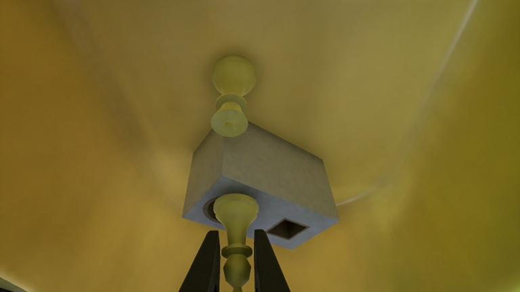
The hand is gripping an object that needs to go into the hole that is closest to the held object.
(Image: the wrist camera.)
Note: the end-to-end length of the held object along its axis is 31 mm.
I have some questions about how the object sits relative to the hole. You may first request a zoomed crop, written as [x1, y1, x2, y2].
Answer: [140, 82, 350, 292]
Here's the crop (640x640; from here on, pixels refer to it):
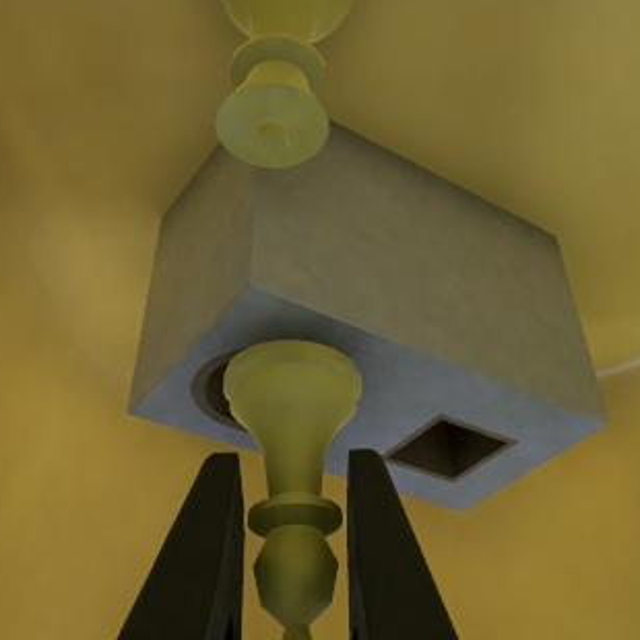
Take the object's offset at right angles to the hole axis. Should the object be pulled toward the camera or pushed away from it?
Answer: pushed
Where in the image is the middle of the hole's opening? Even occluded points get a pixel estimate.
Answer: x=276, y=393
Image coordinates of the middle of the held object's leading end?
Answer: x=293, y=376
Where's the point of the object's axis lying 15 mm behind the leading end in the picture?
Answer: x=291, y=494
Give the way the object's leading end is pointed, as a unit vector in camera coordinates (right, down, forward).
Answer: [-0.05, -0.71, 0.71]
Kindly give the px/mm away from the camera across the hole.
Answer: 4.2
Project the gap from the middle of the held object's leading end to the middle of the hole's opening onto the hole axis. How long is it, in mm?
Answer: 3 mm
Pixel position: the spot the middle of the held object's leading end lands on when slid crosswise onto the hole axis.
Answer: x=275, y=412
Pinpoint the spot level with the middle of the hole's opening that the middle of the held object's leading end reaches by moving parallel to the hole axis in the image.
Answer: x=293, y=358
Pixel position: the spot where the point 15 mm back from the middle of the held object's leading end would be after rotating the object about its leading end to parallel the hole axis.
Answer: x=291, y=494
